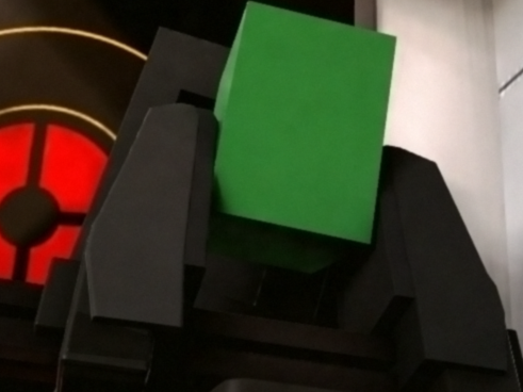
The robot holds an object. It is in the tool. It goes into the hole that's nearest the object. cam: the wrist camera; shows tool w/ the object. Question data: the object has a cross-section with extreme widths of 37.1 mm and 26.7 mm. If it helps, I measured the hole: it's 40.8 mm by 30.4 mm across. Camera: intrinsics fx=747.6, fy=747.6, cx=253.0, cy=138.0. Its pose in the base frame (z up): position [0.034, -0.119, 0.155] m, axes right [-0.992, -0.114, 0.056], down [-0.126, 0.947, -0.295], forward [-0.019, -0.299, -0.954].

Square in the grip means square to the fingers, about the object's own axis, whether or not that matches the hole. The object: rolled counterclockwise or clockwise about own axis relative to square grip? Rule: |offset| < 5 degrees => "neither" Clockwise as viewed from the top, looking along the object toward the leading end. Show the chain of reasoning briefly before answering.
Across its leading end, its midline runs from [203, 161] to [324, 188]
Square in the fingers, that would run from [202, 164] to [325, 185]
So it's rolled about 3° clockwise
So: neither
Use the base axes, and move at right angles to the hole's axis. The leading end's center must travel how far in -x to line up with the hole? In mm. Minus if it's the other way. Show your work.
Move right ≈ -10.1 mm, along [-0.99, -0.11, 0.00]
Move down in the image ≈ 2.8 mm, along [-0.11, 0.99, 0.00]
x: -10.1 × -0.99 + 2.8 × -0.11 = 9.7 mm
So: -9.7
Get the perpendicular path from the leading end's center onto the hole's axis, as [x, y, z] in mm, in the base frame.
[9.7, 3.9, 0.0]
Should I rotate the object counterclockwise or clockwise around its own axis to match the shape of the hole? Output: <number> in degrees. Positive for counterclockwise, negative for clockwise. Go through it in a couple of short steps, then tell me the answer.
Across its leading end, its midline runs from [203, 161] to [324, 188]
Matched to the hole, that would run from [205, 154] to [323, 195]
So it's rolled about 7° counterclockwise
So: -7
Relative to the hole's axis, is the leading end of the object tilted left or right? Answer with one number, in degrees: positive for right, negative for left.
-6
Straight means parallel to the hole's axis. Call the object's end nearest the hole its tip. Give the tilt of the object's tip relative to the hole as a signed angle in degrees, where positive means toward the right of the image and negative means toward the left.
-6°
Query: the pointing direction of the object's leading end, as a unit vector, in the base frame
[0.11, 0.01, -0.99]
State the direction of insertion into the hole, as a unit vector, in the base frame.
[0.00, 0.00, -1.00]
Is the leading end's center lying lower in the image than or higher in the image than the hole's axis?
higher
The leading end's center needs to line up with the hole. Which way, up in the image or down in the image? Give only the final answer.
down
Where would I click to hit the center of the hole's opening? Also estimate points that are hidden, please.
[216, 192]
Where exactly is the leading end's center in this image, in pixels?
[264, 175]
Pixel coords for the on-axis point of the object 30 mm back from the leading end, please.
[295, 133]
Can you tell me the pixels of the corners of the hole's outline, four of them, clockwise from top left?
[180, 88], [309, 129], [255, 305], [117, 261]
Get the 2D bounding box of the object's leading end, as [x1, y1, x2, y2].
[185, 82, 336, 273]
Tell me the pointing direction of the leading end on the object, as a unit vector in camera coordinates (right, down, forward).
[-0.17, 0.29, 0.94]
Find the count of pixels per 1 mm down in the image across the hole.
4.5
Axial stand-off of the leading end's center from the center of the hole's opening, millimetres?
Hard to tell from nearly end-on: about 0 to 12 mm. A side view would help.
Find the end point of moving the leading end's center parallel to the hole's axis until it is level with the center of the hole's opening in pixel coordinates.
[262, 181]
